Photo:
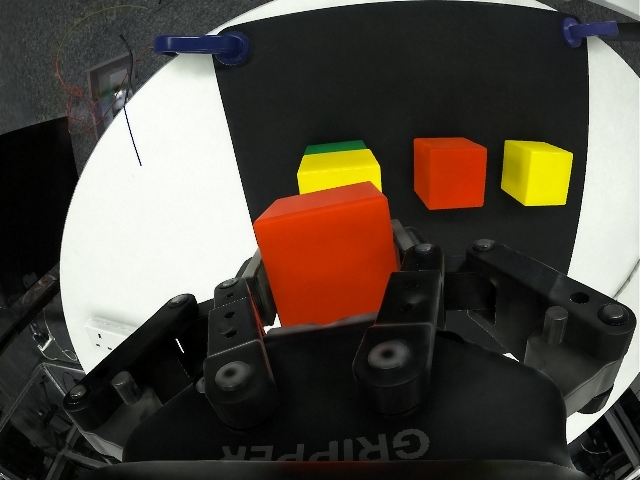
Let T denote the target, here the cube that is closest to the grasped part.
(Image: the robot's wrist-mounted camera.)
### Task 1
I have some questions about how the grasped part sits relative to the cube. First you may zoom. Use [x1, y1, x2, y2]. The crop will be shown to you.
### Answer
[170, 120, 410, 360]
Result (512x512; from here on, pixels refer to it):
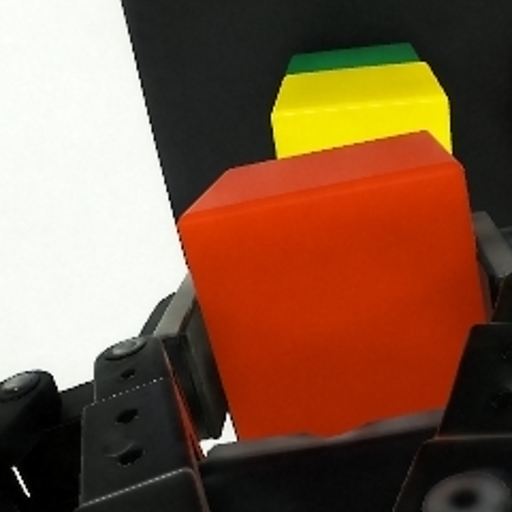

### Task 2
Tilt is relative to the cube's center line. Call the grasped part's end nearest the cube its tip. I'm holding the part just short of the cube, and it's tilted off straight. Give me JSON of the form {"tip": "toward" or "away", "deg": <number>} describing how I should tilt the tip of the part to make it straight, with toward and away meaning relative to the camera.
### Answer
{"tip": "toward", "deg": 10}

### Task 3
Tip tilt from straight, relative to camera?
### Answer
10° away from the camera.

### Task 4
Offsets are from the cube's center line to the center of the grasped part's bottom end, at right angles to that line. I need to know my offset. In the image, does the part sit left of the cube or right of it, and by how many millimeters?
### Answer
Left of it, 6.4 mm

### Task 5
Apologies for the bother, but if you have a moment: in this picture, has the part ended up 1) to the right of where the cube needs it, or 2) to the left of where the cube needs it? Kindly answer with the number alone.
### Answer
2

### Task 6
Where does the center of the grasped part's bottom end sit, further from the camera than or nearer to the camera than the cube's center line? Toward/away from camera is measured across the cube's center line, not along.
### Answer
further

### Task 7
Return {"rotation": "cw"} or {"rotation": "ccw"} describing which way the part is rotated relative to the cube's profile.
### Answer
{"rotation": "ccw"}

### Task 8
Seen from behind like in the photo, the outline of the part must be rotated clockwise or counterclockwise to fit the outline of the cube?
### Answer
clockwise
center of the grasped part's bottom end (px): (347, 247)
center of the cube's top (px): (367, 187)
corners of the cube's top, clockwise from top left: (269, 113), (448, 94), (456, 256), (293, 271)
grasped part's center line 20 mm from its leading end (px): (346, 274)
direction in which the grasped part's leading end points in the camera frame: [0.04, -0.29, 0.95]
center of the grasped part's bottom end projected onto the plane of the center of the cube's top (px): (345, 195)
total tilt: 10°
